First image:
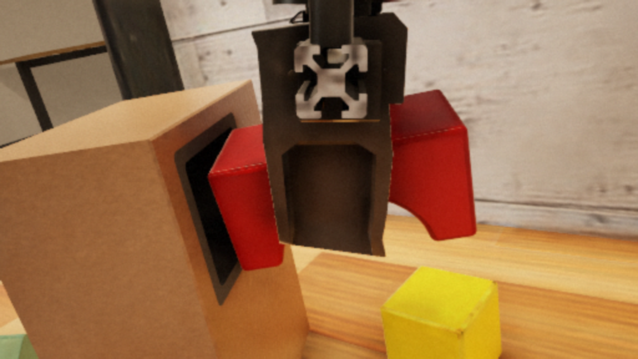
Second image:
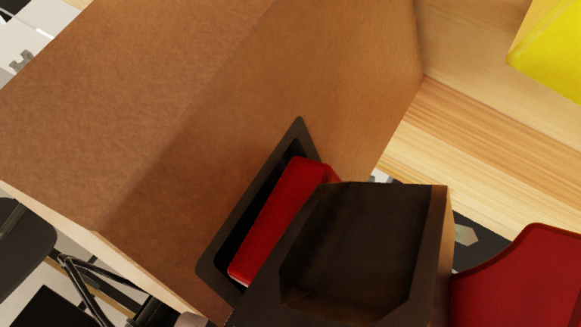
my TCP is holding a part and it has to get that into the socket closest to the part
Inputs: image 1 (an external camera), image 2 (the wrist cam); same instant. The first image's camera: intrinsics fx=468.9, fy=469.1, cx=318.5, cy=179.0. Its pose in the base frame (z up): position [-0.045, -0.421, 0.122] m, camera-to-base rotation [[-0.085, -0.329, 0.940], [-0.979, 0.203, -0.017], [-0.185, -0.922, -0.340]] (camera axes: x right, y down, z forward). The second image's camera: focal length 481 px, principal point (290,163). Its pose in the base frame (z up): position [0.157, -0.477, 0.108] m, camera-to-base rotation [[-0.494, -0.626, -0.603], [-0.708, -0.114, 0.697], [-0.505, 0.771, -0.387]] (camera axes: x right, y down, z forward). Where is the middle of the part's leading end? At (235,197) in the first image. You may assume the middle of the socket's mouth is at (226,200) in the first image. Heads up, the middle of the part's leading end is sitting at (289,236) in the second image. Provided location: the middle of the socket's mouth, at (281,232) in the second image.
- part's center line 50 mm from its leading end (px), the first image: (416,164)
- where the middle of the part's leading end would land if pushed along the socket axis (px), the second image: (280,233)
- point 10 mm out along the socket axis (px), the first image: (260,196)
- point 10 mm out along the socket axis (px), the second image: (316,246)
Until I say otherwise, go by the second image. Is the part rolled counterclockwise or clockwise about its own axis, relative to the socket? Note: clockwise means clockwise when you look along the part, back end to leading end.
counterclockwise
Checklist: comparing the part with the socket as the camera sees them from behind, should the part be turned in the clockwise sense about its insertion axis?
Yes
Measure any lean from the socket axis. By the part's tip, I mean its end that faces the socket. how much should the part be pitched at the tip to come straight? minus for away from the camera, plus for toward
+6°
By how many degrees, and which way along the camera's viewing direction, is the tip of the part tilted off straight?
6° away from the camera
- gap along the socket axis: 2.7 mm
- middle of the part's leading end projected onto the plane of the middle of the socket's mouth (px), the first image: (226,198)
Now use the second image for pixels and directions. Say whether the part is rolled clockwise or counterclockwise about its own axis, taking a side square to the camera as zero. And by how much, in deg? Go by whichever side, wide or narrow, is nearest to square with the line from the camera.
clockwise, 11°
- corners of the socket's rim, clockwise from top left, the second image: (296,134), (332,210), (268,319), (210,262)
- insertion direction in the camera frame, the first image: [-0.97, 0.12, 0.21]
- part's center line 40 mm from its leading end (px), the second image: (451,306)
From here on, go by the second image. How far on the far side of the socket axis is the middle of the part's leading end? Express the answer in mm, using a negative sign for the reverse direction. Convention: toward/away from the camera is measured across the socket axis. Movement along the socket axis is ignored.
-0.4
